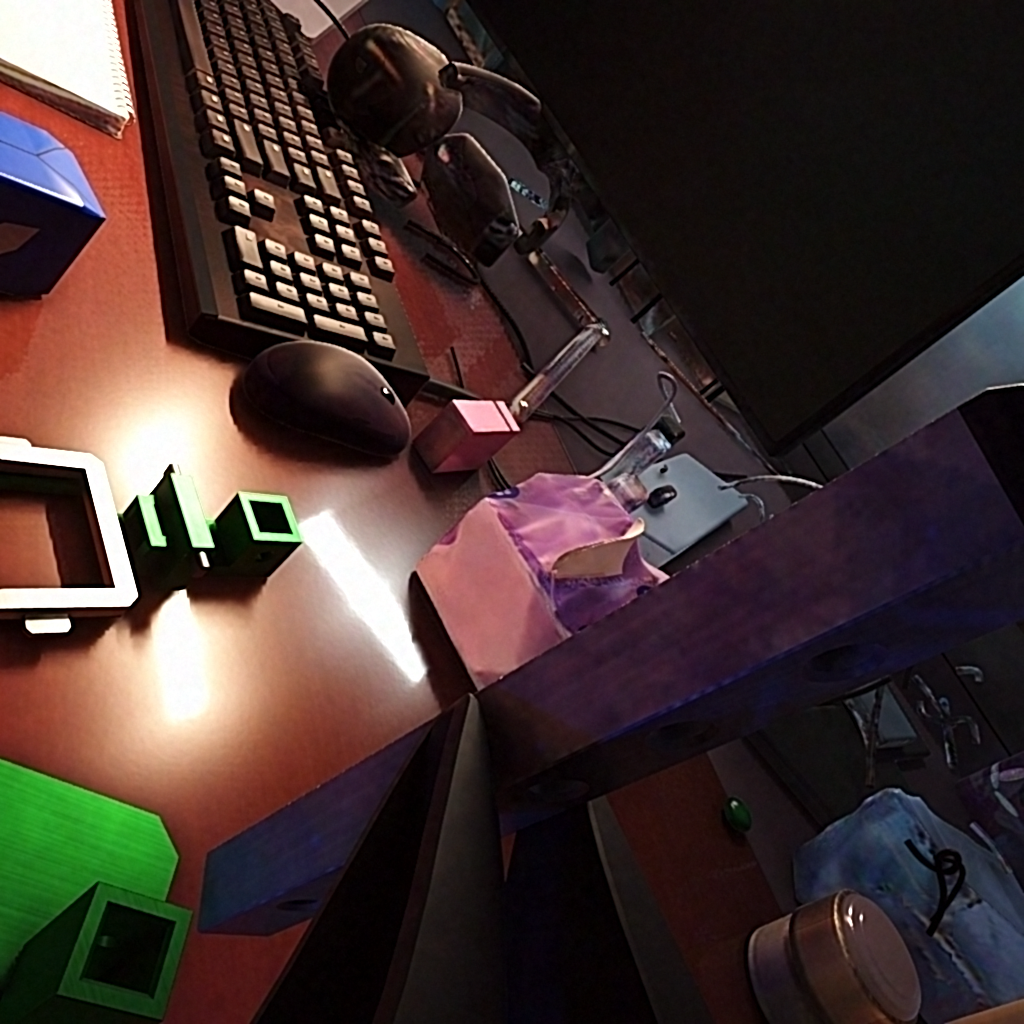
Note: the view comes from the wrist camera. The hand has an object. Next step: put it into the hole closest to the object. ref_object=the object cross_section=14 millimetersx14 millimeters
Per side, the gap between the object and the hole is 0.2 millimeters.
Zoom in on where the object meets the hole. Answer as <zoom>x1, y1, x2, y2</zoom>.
<zoom>0, 604, 420, 1024</zoom>
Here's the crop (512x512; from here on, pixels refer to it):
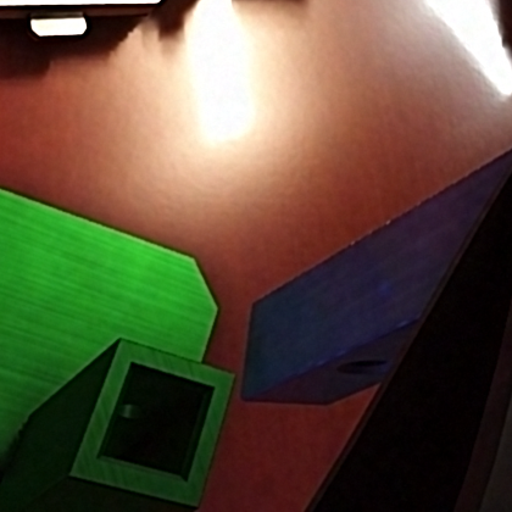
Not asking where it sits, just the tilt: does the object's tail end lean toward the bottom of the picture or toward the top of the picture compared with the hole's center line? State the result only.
Down
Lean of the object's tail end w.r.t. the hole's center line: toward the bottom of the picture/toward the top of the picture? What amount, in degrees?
Down, 6.6°
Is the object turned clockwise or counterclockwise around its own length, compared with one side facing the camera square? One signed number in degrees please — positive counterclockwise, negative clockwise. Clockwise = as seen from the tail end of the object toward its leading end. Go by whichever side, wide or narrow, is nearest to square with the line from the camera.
-28.2
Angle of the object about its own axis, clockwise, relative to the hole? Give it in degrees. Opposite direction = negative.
-12.1
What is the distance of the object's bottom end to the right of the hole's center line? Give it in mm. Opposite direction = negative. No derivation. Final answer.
-0.3
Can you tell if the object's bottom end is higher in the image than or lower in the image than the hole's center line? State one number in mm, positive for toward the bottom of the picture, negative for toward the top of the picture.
+5.5
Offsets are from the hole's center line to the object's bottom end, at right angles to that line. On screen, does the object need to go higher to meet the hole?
Yes
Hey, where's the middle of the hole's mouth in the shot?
(158, 421)
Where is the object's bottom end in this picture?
(282, 357)
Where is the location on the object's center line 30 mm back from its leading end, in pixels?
(381, 307)
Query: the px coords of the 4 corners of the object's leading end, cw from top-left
(247, 309), (324, 317), (316, 405), (235, 401)
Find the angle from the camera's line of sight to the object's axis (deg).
27.3°
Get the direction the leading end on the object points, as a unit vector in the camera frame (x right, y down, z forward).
[-0.65, 0.50, 0.57]
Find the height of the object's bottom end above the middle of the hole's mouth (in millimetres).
49.3 mm
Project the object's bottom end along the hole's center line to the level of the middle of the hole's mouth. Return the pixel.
(146, 452)
